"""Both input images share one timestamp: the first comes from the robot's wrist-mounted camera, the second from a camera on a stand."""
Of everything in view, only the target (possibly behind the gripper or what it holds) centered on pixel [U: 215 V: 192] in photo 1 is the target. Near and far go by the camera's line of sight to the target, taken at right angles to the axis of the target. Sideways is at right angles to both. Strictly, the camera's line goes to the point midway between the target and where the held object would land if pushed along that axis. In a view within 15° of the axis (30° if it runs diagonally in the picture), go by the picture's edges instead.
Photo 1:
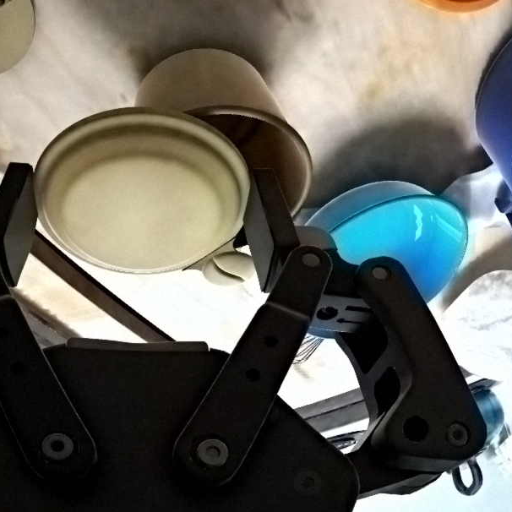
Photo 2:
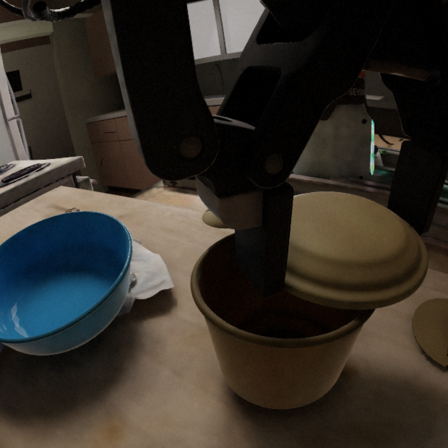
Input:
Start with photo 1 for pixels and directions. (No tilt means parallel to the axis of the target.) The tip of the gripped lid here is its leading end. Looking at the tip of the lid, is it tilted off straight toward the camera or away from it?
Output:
Away

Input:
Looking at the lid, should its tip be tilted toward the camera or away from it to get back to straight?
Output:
toward
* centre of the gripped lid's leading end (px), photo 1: [141, 201]
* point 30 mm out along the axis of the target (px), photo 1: [226, 261]
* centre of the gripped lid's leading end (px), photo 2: [338, 240]
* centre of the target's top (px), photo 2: [286, 267]
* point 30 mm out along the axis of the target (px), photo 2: [286, 190]
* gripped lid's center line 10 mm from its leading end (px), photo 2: [342, 218]
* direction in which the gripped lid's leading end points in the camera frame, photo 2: [0.11, 0.80, 0.59]
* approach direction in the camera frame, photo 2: [0.14, 0.83, 0.54]
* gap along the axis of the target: 0.35 cm
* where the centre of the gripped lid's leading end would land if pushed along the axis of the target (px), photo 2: [338, 247]
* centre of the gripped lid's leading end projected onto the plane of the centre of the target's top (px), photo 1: [141, 194]

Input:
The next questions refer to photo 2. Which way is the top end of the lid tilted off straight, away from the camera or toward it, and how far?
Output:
Toward the camera, 2.7 degrees

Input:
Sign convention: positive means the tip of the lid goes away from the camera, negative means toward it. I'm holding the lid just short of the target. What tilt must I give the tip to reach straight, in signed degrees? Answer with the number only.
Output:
-2.7
